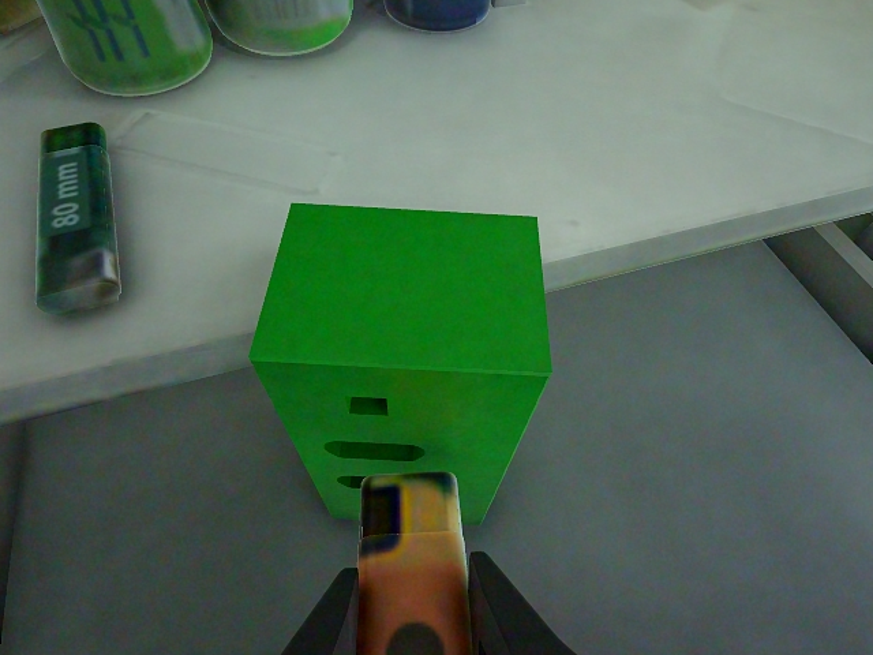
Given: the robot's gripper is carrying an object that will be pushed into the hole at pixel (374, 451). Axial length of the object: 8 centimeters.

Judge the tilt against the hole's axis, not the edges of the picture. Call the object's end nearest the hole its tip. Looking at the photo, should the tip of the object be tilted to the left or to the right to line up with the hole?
To the right.

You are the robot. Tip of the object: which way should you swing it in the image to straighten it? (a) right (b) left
a

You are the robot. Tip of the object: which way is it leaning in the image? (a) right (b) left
b

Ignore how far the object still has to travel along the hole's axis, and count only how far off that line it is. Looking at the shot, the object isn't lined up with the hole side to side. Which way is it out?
Right

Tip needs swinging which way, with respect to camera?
Toward the camera.

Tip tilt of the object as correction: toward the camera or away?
As correction, the tip should be tilted 11° toward the camera.

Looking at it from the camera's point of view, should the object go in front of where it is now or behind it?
behind
